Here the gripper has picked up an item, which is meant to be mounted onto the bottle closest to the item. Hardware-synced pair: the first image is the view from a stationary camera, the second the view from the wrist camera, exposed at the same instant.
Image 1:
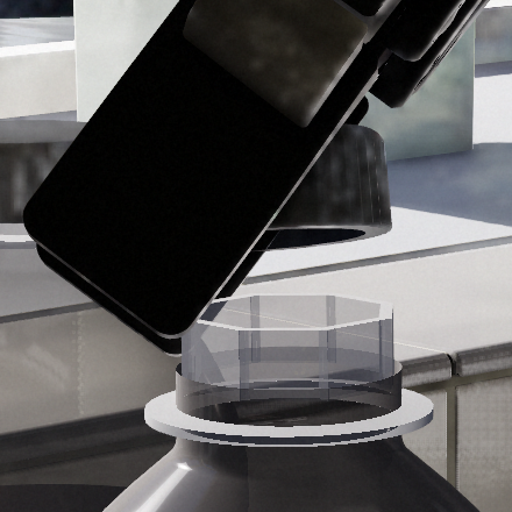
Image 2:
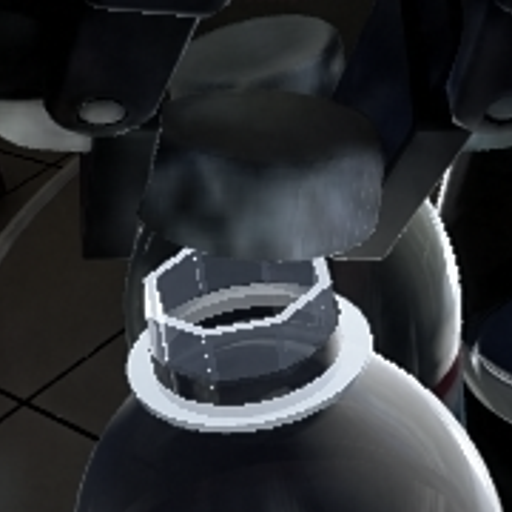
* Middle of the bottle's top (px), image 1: (288, 310)
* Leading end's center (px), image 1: (257, 241)
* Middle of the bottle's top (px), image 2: (233, 279)
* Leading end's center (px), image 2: (253, 211)
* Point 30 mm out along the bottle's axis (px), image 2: (195, 53)
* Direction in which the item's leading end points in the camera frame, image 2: [0.00, 0.84, 0.54]
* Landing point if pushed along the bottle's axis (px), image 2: (260, 260)
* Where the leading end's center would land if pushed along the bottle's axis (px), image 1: (258, 304)

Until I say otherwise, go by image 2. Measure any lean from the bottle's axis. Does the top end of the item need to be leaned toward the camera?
Yes

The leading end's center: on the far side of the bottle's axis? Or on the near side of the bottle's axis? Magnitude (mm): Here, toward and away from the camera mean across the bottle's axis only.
Far side, 4 mm

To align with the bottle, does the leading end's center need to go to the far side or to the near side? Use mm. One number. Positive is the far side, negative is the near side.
-4

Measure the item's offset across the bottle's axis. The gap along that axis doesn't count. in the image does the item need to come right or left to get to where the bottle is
left

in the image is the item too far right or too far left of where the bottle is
too far right

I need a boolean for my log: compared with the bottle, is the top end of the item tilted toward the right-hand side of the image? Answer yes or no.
yes

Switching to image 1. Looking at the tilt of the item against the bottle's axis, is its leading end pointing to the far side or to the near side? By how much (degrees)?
Near side, 14.3 degrees

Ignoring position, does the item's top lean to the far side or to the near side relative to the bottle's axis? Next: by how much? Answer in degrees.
Far side, 14.3 degrees
